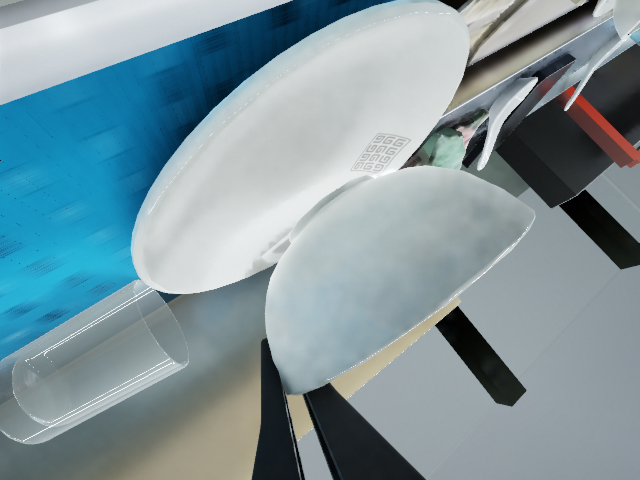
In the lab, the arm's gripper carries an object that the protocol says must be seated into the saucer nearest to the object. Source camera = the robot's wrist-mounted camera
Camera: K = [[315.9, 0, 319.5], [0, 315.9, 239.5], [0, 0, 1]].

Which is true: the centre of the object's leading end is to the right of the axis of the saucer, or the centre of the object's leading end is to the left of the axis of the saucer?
Left
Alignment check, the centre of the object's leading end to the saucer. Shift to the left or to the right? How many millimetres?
0.8 mm right
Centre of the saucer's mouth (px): (318, 191)
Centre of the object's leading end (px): (330, 210)
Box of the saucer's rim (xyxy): [148, 22, 459, 290]
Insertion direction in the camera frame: [-0.59, -0.78, 0.20]
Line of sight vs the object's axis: 76°
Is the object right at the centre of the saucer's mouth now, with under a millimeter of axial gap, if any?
No
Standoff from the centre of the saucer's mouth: 10.6 mm
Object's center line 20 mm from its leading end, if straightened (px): (358, 245)
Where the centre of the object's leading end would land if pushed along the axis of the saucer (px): (316, 191)
